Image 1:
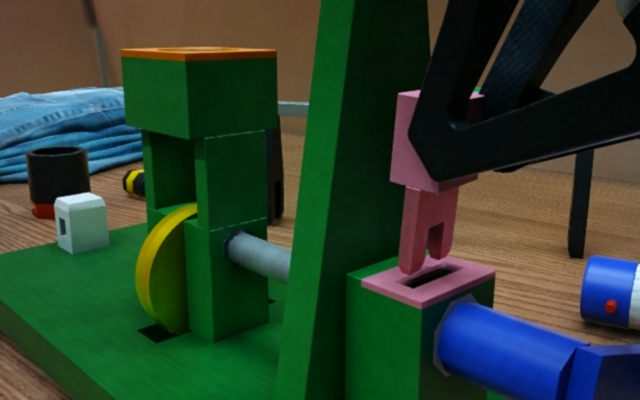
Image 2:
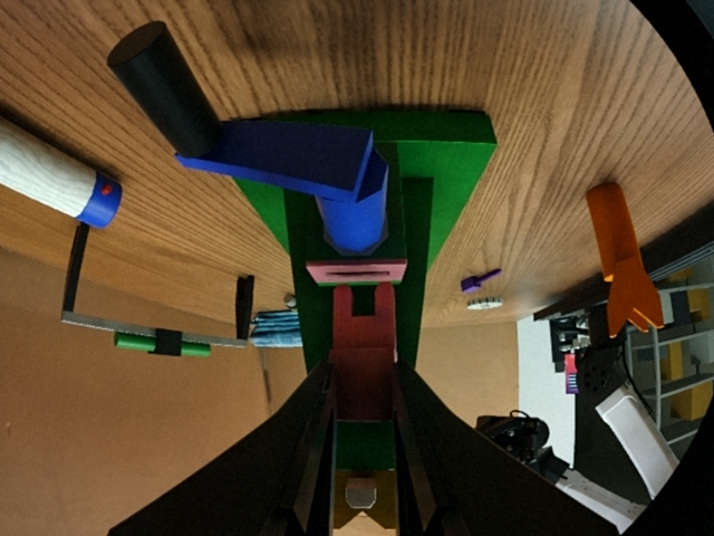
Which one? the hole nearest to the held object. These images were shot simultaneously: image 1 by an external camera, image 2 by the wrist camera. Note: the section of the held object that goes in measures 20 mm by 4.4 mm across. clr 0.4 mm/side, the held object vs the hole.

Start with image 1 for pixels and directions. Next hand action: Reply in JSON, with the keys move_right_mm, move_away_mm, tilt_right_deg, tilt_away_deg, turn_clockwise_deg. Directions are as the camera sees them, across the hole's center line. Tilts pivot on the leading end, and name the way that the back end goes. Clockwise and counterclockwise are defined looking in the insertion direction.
{"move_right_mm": 1.6, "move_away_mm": 1.5, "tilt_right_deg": -4, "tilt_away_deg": 3, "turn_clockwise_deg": 7}
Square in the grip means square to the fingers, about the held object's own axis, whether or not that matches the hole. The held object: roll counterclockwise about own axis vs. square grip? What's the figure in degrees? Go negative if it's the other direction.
9
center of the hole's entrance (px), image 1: (430, 274)
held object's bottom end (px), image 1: (424, 264)
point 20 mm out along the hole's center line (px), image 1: (433, 201)
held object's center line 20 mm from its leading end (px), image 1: (432, 192)
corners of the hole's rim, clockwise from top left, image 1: (396, 281), (445, 262), (462, 267), (413, 287)
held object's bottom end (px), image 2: (364, 283)
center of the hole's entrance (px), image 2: (357, 274)
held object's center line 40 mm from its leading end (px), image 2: (365, 403)
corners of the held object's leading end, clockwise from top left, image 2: (335, 283), (392, 280), (392, 283), (337, 286)
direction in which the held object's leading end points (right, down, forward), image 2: [0.00, -0.93, 0.36]
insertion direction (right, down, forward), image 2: [-0.01, -0.96, 0.28]
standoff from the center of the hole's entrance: 3.2 mm
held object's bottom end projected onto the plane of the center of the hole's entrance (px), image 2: (363, 274)
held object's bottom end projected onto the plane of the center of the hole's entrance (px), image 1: (424, 276)
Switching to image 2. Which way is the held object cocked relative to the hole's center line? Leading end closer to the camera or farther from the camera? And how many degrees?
farther, 5 degrees
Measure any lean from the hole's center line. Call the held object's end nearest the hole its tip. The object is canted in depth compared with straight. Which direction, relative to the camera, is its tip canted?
Away from the camera
